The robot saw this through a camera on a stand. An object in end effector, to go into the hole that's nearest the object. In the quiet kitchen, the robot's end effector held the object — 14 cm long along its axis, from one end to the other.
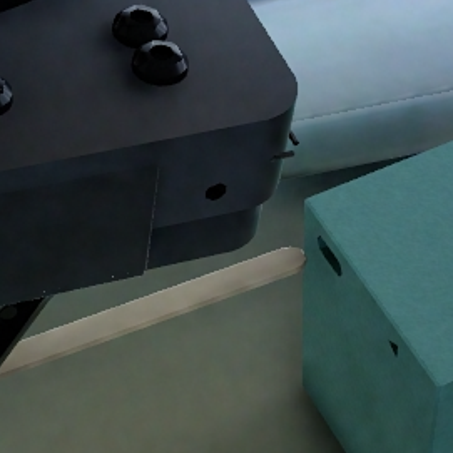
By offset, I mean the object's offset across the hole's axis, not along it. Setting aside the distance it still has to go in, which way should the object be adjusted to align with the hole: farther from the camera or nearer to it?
Nearer
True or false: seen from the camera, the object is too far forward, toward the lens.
False
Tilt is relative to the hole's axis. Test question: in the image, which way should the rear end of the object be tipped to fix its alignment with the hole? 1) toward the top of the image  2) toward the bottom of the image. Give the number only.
2
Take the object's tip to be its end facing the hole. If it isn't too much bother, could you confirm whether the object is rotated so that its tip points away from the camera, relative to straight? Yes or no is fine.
No
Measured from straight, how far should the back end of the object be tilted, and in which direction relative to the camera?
4°, toward the camera
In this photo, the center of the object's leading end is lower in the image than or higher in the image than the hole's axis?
higher
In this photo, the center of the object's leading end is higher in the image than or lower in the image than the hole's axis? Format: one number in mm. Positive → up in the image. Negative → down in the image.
1.7
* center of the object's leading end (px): [305, 254]
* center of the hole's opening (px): [329, 256]
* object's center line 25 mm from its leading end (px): [167, 304]
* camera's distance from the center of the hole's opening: 26.2 cm
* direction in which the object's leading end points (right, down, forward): [0.94, -0.33, 0.12]
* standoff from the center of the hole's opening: 1.7 mm
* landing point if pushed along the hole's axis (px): [314, 251]
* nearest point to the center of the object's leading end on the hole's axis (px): [320, 260]
